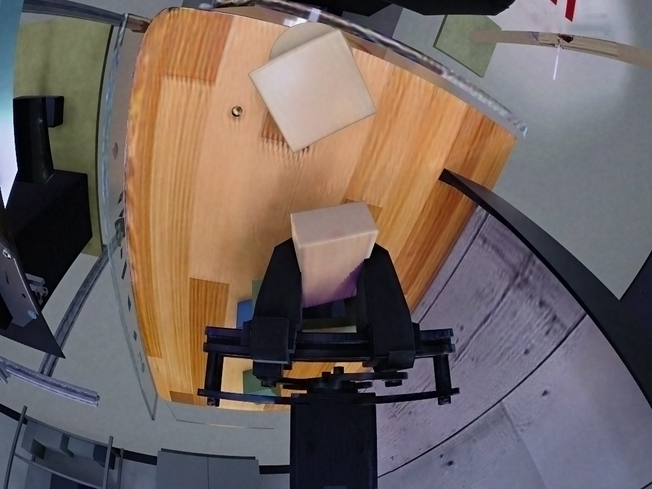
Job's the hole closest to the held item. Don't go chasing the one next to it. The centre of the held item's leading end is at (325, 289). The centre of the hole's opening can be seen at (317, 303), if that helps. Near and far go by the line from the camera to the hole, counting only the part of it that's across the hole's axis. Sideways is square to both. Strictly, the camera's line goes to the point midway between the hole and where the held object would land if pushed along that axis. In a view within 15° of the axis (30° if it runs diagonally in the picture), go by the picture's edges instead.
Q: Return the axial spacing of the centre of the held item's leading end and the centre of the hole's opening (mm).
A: 7

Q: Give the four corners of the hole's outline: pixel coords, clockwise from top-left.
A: (288, 290), (341, 287), (346, 316), (290, 319)

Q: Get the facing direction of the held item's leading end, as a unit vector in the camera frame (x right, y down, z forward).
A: [-0.05, 0.54, 0.84]

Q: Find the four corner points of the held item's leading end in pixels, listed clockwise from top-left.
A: (296, 282), (347, 271), (355, 296), (302, 309)

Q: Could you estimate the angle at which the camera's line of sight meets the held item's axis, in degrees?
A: 24

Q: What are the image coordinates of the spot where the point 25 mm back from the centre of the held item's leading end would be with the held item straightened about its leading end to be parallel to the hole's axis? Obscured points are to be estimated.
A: (335, 270)

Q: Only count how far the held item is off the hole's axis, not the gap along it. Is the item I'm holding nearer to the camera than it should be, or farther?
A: It's farther than it should be.

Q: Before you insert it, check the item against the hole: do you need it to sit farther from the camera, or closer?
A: Closer

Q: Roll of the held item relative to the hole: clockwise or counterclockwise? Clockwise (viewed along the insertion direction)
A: counterclockwise

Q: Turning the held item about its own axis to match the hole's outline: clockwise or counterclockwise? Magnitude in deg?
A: 8° clockwise

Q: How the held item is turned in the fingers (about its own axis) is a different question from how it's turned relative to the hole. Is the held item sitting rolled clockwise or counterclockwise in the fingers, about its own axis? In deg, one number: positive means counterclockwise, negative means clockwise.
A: 15

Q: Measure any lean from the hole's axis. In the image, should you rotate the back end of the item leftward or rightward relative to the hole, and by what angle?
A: Rightward, 8°

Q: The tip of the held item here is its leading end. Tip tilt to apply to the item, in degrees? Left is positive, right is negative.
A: +8°

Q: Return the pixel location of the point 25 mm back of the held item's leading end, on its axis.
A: (328, 268)

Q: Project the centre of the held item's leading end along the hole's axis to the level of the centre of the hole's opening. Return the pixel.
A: (323, 294)
